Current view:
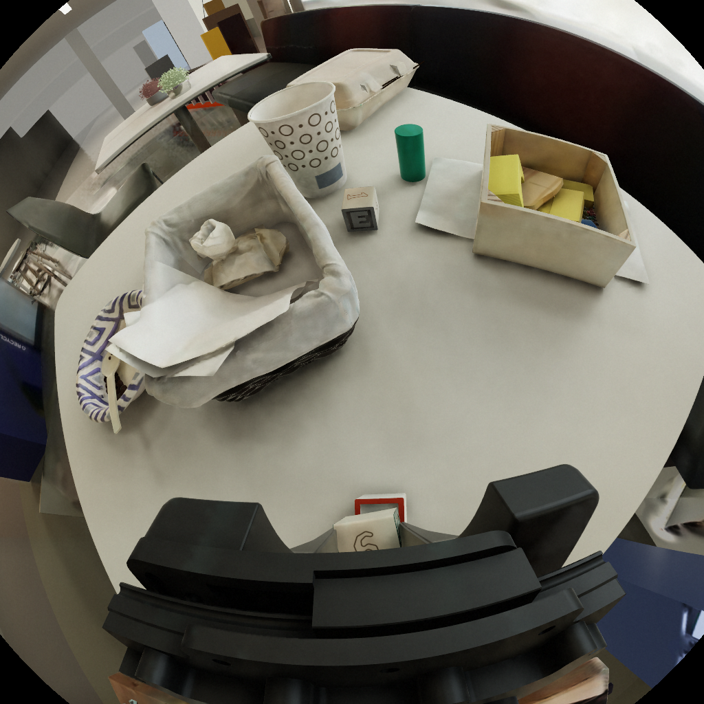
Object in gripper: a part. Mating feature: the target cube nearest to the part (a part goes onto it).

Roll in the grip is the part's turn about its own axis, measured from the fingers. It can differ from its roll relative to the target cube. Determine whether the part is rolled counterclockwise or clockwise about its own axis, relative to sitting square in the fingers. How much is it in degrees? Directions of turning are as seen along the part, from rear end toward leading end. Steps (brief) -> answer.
Across its leading end, its midline runs from (350, 540) to (402, 531)
Square in the fingers, that would run from (350, 537) to (403, 534)
So it's rolled about 7° counterclockwise
Answer: 7 deg counterclockwise
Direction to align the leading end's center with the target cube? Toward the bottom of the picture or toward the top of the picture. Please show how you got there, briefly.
Leading end at (376, 536), target cube at (379, 522)
Gap along the axis ≈ 8.6 mm
Pushed straight on, it lands at (378, 533)
Its miss has a component of 11.0 px toward the bottom of the picture
Scale that way ≈ 1.57 px/mm
Offset = 11.0 / 1.57 = 7.0 mm
Answer: up
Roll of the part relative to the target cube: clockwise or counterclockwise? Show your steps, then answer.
Across its leading end, its midline runs from (350, 540) to (402, 531)
Matched to the target cube, that would run from (350, 536) to (403, 535)
So it's rolled about 10° counterclockwise
Answer: counterclockwise
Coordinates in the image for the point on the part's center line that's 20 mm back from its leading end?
(371, 544)
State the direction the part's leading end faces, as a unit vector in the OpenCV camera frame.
[0.19, 0.36, 0.91]
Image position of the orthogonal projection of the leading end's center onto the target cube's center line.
(377, 524)
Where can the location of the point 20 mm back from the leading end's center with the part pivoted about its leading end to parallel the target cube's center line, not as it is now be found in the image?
(371, 544)
